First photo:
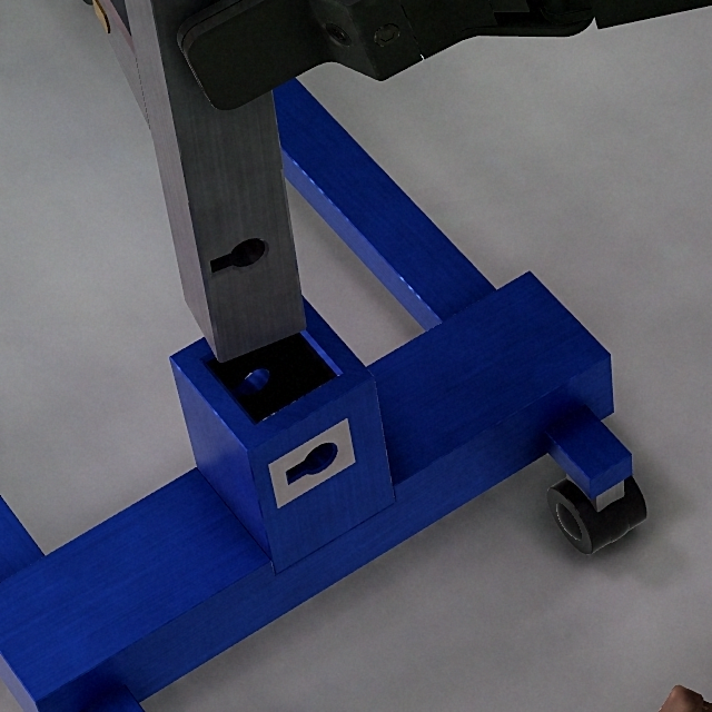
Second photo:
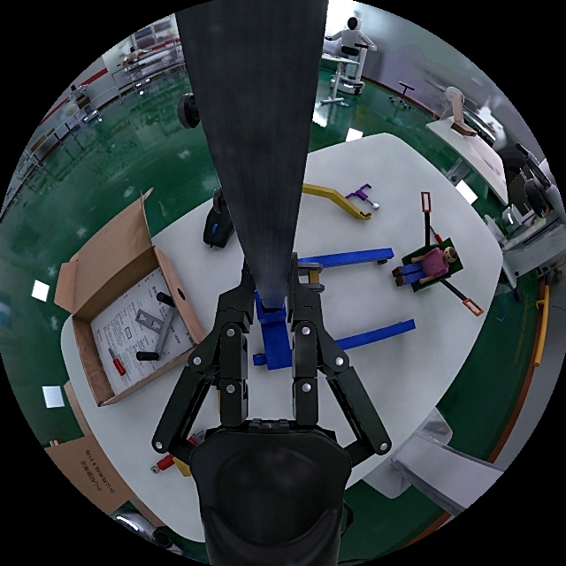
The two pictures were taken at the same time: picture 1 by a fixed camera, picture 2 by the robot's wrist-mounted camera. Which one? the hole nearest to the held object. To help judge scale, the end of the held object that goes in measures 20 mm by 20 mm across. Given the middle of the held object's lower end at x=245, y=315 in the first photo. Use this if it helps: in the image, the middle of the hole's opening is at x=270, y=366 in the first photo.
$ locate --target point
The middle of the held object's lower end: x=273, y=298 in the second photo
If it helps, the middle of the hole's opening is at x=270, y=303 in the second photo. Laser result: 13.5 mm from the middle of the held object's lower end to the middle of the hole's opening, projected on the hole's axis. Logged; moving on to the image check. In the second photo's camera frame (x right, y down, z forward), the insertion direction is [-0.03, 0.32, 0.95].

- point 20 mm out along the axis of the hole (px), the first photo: x=258, y=307
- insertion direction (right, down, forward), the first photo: [0.11, 0.62, 0.78]
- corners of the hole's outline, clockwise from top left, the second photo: x=259, y=295, x=278, y=292, x=281, y=311, x=261, y=314
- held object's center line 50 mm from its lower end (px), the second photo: x=272, y=285
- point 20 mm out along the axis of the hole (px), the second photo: x=269, y=299
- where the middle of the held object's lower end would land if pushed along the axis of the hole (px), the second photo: x=274, y=301
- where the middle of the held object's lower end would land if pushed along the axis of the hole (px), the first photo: x=254, y=355
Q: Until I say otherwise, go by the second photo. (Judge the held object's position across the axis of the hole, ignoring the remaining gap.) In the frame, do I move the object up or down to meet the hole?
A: down
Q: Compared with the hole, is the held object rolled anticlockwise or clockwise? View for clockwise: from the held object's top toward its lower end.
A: clockwise
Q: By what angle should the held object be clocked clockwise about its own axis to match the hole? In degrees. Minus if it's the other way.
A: -9.2
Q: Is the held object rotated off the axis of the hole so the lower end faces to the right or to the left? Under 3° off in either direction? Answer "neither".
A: neither
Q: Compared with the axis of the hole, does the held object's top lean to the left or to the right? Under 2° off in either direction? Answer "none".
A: none
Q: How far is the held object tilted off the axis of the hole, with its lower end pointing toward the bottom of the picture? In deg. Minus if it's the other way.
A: -1.5
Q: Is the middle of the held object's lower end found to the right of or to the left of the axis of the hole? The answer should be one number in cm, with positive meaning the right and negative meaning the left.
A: 0.44
